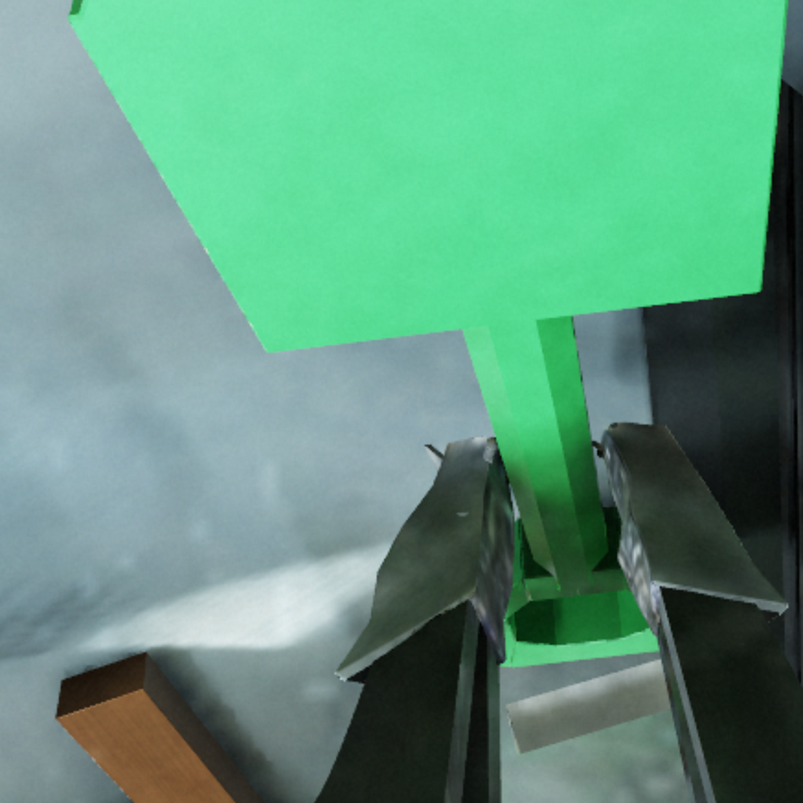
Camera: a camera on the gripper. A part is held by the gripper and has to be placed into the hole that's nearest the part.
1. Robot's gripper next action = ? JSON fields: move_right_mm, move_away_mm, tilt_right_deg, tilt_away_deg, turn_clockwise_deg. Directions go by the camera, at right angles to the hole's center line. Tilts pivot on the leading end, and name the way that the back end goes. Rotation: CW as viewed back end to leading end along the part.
{"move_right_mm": 0.3, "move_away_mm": 1.8, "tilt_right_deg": 1, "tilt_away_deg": 19, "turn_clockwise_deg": -11}
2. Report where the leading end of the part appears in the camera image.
(590, 631)
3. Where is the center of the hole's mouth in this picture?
(605, 701)
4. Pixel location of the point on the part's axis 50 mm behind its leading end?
(565, 523)
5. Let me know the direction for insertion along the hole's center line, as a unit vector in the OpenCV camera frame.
[0.13, 0.77, 0.62]
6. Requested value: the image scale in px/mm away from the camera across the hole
4.0
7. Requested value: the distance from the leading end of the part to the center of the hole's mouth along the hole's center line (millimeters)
26 mm
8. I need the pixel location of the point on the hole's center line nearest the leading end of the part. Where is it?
(590, 623)
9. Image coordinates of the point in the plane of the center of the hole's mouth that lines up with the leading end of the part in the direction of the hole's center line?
(605, 708)
